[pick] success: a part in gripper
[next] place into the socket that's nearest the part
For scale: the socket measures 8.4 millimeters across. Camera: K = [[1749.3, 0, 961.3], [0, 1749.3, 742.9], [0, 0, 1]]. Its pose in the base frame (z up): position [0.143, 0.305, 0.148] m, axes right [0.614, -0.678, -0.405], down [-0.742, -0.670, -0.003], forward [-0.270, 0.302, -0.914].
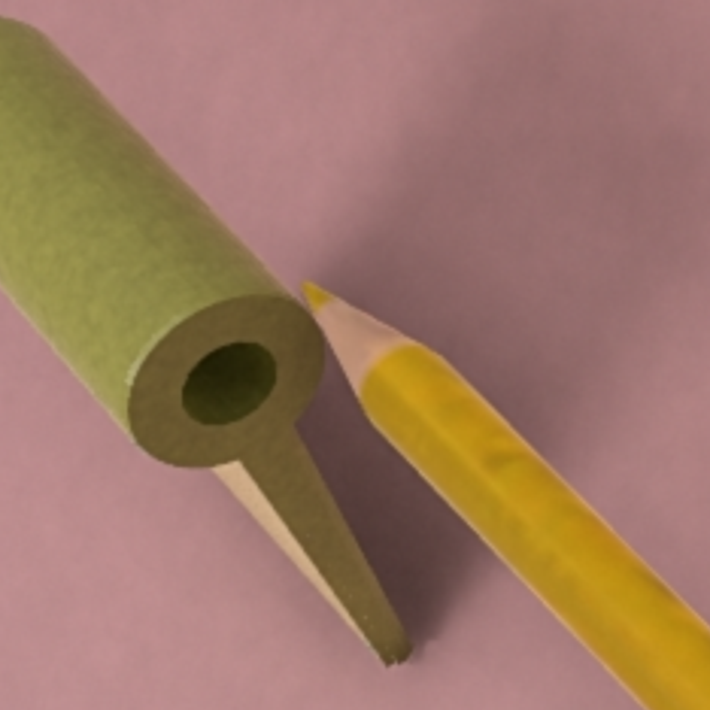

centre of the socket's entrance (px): (230,384)
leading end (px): (304,284)
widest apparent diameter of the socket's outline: 105 px
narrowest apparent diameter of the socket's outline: 73 px
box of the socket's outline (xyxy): [181, 341, 277, 425]
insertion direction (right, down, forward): [-0.68, -0.67, 0.30]
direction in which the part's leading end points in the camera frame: [-0.68, -0.66, 0.31]
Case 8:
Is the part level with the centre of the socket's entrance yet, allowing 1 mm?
yes
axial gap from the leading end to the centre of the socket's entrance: 0.3 mm
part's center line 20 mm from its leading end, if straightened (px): (451,438)
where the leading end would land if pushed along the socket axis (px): (302,282)
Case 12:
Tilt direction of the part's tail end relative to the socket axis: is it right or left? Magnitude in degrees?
0°
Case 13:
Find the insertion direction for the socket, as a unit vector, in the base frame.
[0.00, 1.00, 0.00]
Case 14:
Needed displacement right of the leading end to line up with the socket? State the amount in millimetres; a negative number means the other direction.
-9.8
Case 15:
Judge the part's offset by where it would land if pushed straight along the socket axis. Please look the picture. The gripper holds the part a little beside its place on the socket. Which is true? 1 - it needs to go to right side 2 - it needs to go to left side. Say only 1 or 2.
2
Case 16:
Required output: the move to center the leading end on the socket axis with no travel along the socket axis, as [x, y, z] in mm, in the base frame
[-10.4, 0.0, 0.7]
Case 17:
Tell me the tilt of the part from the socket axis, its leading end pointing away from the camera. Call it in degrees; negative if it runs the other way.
1
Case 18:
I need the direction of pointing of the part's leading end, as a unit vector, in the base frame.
[-0.01, 1.00, -0.01]
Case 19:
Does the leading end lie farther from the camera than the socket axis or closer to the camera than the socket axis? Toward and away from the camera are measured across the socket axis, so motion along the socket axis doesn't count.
closer
